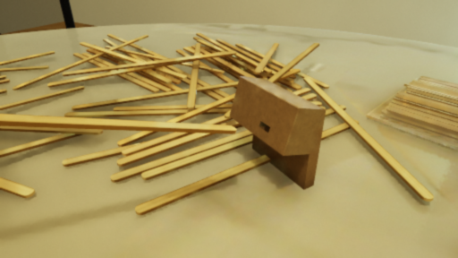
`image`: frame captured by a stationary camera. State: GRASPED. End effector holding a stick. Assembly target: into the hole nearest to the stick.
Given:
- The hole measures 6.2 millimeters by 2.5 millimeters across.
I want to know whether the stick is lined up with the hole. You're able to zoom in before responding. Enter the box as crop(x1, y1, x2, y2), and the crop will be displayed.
crop(130, 40, 280, 190)
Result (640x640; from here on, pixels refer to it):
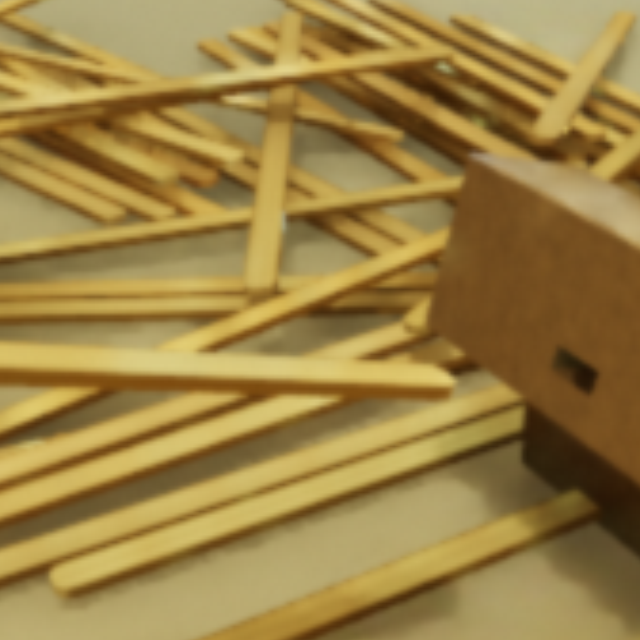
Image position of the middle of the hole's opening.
x=574, y=370
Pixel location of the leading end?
x=449, y=382
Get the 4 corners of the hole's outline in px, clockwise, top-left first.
x=558, y=344, x=598, y=372, x=591, y=396, x=550, y=368
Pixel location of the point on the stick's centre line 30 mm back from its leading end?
x=105, y=367
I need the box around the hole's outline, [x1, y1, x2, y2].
[550, 344, 598, 396]
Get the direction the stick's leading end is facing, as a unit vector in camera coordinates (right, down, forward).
[0.87, 0.04, 0.49]
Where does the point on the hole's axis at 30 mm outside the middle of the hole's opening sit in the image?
x=299, y=367
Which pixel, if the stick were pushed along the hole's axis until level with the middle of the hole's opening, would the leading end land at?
x=590, y=382
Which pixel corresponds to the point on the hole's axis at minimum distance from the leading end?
x=434, y=369
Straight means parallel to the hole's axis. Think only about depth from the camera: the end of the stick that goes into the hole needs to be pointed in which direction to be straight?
Away from the camera
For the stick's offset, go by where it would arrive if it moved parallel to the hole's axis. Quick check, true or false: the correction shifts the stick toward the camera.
False
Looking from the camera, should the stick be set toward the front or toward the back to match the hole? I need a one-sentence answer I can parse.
It should be set toward the back.
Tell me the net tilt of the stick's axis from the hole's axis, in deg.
6.5°
